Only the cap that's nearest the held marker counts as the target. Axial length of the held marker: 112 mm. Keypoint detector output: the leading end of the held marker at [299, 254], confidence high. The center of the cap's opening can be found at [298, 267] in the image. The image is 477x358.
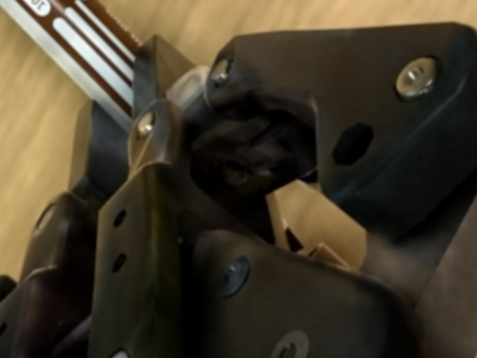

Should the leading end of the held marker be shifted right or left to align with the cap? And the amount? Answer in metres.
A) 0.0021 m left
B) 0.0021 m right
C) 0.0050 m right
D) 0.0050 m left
A
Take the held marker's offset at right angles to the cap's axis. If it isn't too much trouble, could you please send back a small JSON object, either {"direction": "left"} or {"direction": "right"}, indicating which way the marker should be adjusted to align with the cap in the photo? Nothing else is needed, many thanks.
{"direction": "left"}
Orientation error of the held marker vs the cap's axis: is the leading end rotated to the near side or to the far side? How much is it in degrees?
13.1° to the far side
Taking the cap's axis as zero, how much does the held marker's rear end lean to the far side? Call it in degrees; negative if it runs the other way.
-13.1
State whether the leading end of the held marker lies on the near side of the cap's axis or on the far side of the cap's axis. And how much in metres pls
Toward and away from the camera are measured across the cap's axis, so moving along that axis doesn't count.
Can't tell exactly from this view: probably between 0.0040 m to the near side and 0.0090 m to the far side. I'd look again from closer, or from another side.
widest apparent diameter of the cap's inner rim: 63 px
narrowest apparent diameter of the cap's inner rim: 4 px
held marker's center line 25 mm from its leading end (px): [219, 172]
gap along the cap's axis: 0.0018 m
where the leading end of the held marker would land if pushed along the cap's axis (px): [305, 260]
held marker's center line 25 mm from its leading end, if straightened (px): [219, 171]
